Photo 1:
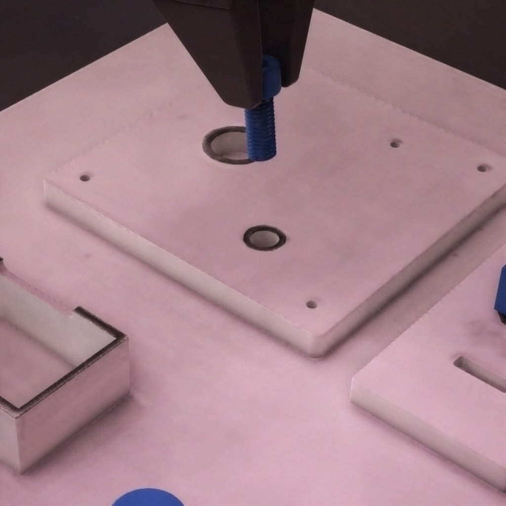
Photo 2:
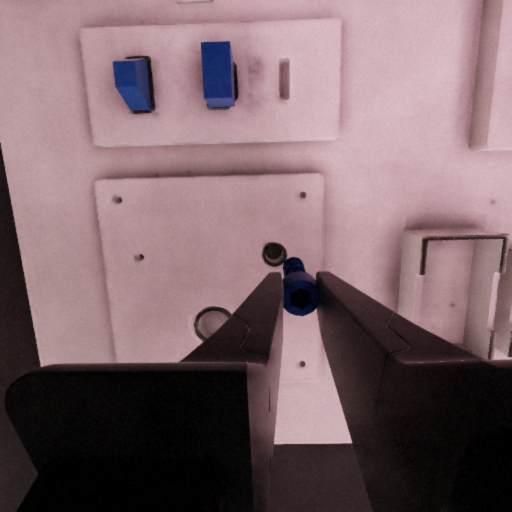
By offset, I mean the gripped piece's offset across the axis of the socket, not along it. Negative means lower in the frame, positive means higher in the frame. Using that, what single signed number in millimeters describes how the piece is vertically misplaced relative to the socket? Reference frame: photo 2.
+2.4 mm
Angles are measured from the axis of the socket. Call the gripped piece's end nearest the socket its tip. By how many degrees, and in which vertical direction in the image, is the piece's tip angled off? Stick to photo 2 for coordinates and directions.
8° up
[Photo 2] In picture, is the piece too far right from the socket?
Yes
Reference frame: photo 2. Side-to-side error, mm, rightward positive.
6.1 mm
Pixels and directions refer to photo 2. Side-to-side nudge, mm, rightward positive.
-6.1 mm
